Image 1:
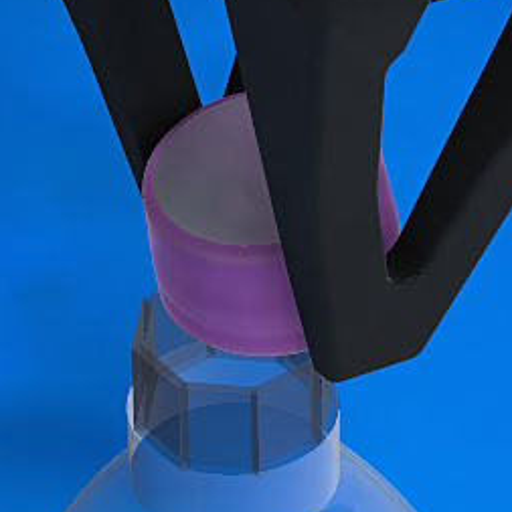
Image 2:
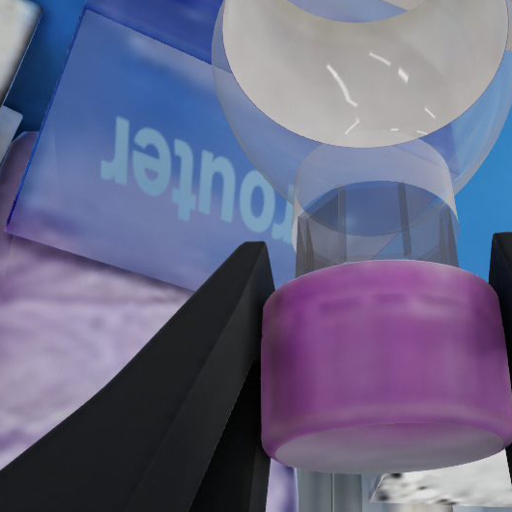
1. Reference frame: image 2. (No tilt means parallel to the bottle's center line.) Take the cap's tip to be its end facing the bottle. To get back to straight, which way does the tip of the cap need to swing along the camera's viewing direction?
Away from the camera
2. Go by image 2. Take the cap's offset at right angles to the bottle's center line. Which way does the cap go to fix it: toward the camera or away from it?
Away from the camera, 7.6 mm.
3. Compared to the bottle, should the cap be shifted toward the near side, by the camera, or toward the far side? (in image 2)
Toward the far side, 7.6 mm.
